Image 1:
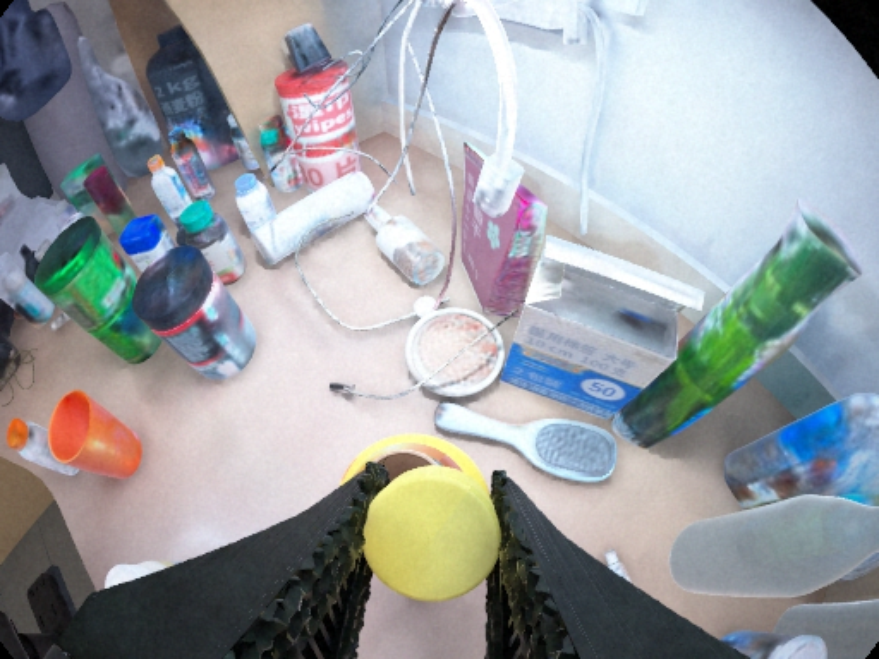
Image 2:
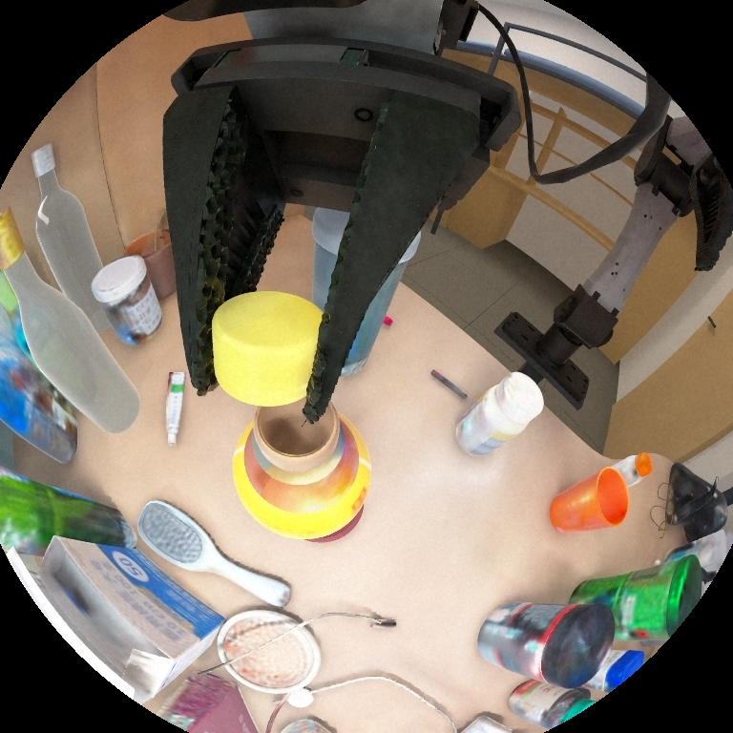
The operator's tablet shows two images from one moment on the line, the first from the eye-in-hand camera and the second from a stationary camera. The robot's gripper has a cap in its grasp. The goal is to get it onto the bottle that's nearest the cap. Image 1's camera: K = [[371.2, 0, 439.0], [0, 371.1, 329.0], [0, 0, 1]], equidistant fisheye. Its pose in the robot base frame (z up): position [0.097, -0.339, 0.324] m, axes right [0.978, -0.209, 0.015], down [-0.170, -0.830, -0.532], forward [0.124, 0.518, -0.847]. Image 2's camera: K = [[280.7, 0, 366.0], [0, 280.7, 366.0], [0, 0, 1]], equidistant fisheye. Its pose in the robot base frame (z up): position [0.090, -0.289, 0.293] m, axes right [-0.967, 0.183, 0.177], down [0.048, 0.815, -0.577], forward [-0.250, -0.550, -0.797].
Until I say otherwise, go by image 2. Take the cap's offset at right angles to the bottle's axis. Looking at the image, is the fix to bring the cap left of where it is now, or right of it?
The fix is to bring it right.

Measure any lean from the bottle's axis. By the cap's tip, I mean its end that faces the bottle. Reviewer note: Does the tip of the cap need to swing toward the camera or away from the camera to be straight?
The tip needs to swing 13.5° away from the camera.

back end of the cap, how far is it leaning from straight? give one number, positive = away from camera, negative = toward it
+13.5°

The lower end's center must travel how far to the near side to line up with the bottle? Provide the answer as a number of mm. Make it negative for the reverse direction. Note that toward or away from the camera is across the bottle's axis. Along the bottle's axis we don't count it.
12.2

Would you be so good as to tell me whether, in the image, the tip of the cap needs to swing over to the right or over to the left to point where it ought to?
It needs to swing 8.6° over to the right.

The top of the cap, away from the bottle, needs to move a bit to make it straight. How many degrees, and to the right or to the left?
8.6° to the left
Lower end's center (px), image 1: [435, 524]
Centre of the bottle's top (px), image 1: [402, 491]
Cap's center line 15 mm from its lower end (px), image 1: [430, 539]
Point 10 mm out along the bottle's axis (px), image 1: [399, 487]
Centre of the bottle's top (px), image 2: [295, 419]
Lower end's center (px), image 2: [268, 366]
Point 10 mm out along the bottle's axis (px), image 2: [294, 403]
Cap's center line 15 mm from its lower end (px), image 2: [270, 320]
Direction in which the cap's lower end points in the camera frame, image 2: [-0.24, 0.76, 0.60]
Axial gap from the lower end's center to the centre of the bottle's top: 11.5 mm
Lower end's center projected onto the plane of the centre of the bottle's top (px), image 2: [272, 387]
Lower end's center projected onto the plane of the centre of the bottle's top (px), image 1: [434, 525]

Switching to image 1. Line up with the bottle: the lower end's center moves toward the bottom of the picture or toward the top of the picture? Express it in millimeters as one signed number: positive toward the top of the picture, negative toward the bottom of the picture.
9.8
